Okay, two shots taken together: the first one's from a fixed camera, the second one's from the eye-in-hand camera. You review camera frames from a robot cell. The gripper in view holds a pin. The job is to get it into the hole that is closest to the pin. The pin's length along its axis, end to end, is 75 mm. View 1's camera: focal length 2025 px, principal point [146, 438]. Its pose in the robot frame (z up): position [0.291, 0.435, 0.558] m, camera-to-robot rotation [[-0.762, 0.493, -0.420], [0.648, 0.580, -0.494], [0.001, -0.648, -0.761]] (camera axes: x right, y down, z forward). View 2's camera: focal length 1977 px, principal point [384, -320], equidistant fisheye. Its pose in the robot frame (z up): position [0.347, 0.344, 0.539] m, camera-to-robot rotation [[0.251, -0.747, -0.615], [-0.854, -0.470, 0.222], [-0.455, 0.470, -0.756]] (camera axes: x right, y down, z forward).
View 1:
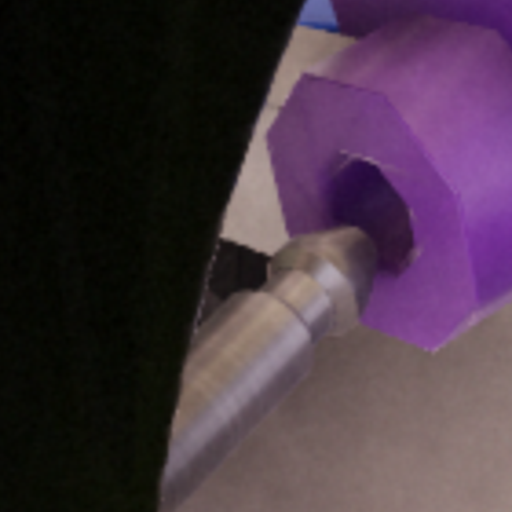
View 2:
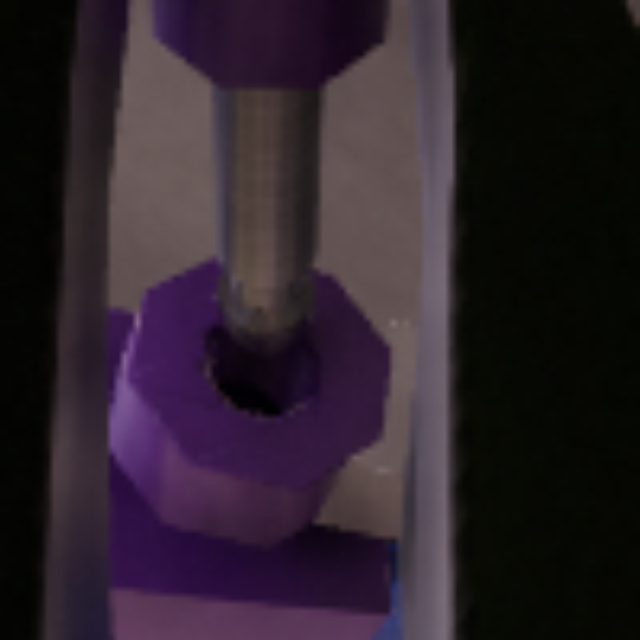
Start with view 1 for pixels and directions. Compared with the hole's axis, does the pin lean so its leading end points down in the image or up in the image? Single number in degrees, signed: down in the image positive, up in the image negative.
-10
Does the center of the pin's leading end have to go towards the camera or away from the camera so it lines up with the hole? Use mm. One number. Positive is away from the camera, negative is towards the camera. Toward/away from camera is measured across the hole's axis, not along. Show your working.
View 1: leading end at [356, 246], hole at [366, 213]
View 2: leading end at [265, 336], hole at [263, 367]
Let g be the gap along the axis, d the offset away from view 1's camera, and s the offset downward in view 1
s ≈ 1.7 mm
In view 1 it looks 2.0 mm out along the axis: 0.84 g + 0.54 d = 2.0
In view 2 it looks -0.8 mm across the axis (right is positive): 0.71 d - 0.71 s = -0.8
Solving: g = 2.0 mm, d = 0.6 mm
Answer: -0.6
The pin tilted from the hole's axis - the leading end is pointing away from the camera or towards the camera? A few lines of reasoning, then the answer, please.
If it were straight, the pin would be seen about 58° from end-on
It's seen about 50° from end-on
Its tail end leans 58 - 50 = 8° towards the camera, so its leading end points away from the camera
Answer: away
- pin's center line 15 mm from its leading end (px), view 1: [243, 361]
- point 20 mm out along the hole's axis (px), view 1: [167, 341]
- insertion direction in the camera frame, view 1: [0.76, -0.50, 0.41]
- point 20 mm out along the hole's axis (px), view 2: [320, 235]
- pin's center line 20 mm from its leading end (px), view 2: [267, 180]
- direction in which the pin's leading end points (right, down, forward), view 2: [-0.05, 0.83, 0.56]
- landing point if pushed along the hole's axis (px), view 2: [260, 348]
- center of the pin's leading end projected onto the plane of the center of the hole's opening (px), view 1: [375, 234]
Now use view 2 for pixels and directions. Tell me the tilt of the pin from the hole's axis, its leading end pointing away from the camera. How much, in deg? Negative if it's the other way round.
-1
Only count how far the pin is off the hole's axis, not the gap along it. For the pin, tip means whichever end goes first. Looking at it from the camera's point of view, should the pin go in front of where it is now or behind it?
front
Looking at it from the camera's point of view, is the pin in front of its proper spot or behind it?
behind
